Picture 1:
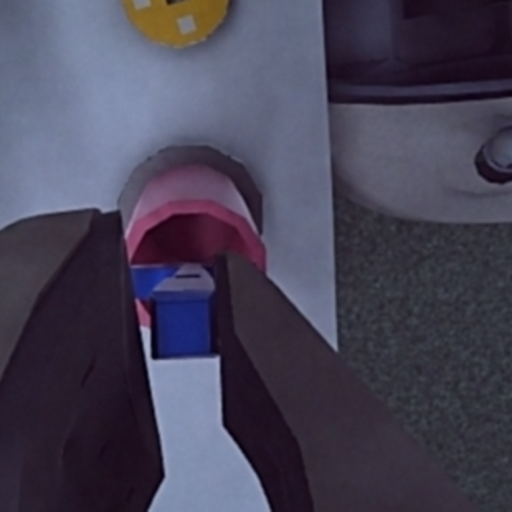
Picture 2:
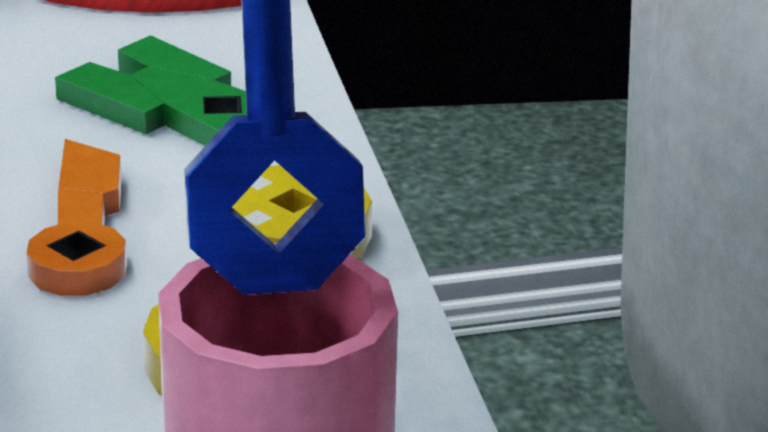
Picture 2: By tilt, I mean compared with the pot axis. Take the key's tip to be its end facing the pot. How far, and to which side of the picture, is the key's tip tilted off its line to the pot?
2° to the right
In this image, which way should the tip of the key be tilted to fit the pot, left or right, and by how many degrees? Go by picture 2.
Left, 2 degrees
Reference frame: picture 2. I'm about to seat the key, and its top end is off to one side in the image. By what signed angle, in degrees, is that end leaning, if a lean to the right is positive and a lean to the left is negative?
-2°
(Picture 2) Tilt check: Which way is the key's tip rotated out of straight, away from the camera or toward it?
The tip is rotated 17° toward the camera.
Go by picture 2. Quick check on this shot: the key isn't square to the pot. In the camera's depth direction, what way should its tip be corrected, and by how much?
Away from the camera, 17°
